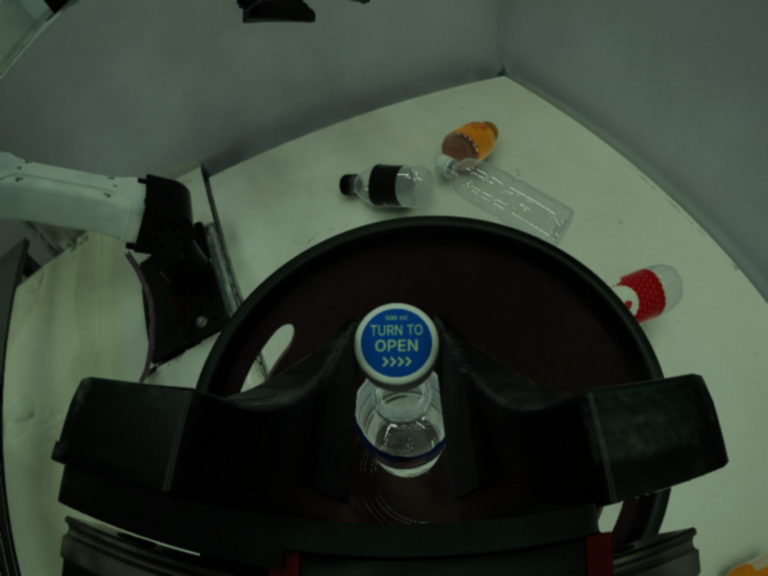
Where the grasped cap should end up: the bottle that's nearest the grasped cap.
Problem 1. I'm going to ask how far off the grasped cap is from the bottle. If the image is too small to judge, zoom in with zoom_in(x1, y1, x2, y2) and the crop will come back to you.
zoom_in(320, 290, 480, 450)
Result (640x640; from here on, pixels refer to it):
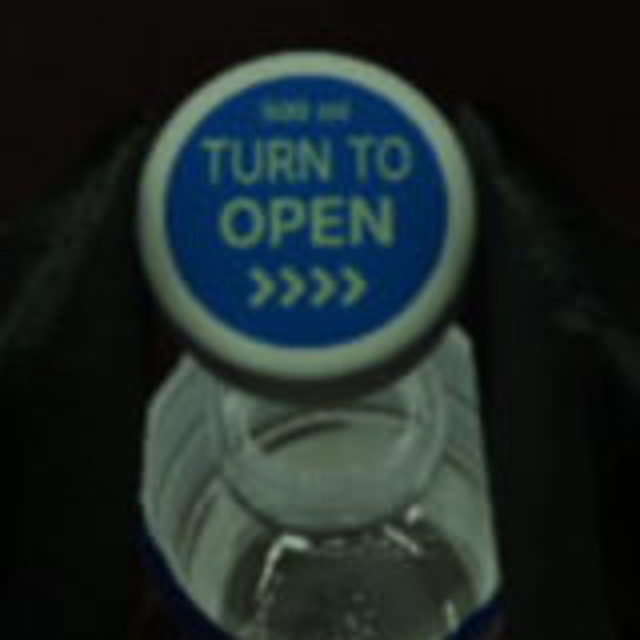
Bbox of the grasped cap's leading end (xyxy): [150, 96, 471, 406]
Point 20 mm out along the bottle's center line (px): [316, 326]
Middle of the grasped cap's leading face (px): [310, 247]
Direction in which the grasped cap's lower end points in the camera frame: [0.06, 0.39, 0.92]
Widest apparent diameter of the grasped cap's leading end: 322 px
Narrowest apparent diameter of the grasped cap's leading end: 310 px
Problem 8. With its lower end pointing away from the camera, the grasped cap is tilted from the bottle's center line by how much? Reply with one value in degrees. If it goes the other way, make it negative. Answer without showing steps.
+10
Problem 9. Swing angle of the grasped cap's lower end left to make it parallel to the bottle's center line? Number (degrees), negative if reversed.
0
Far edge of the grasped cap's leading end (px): [291, 96]
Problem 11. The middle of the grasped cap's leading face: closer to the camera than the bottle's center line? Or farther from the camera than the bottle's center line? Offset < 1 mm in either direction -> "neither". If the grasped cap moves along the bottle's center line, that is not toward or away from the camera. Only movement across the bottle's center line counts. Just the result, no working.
Farther
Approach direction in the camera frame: [0.08, 0.54, 0.84]
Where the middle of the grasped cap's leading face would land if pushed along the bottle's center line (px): [324, 365]
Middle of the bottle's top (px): [323, 383]
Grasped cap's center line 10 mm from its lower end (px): [307, 222]
